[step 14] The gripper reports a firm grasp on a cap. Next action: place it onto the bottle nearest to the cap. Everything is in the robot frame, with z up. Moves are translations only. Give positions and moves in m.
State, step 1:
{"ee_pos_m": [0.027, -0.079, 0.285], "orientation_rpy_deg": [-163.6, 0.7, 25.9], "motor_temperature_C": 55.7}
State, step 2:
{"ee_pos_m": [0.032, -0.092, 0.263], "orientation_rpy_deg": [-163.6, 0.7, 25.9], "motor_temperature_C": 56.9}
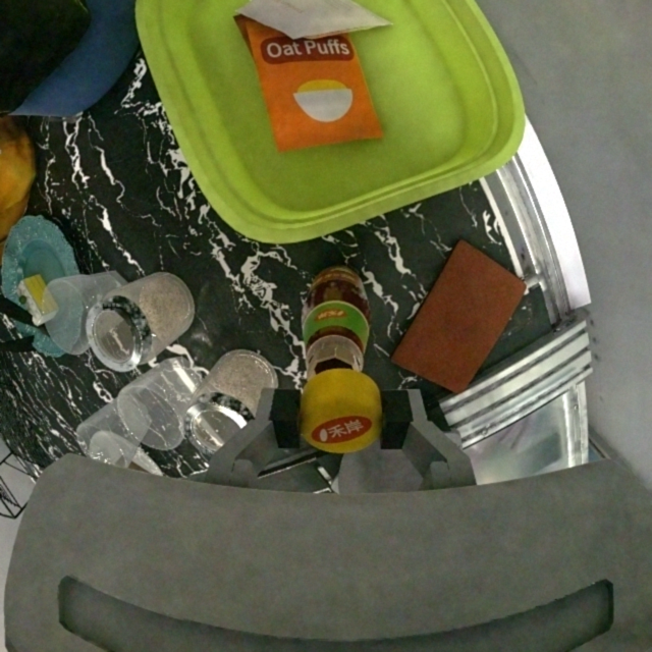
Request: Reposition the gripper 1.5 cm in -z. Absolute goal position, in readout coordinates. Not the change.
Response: [0.032, -0.092, 0.248]
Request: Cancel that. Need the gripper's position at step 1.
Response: [0.027, -0.079, 0.285]
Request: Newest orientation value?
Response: [-163.6, 0.7, 25.9]
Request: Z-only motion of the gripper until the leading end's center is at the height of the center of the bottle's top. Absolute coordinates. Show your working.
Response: Now at [0.032, -0.092, 0.263]
Move by [0.000, 0.000, -0.025]
x: 0.032 + 0.000 = 0.032
y: -0.092 + 0.000 = -0.092
z: 0.263 - 0.025 = 0.238
=> [0.032, -0.092, 0.238]
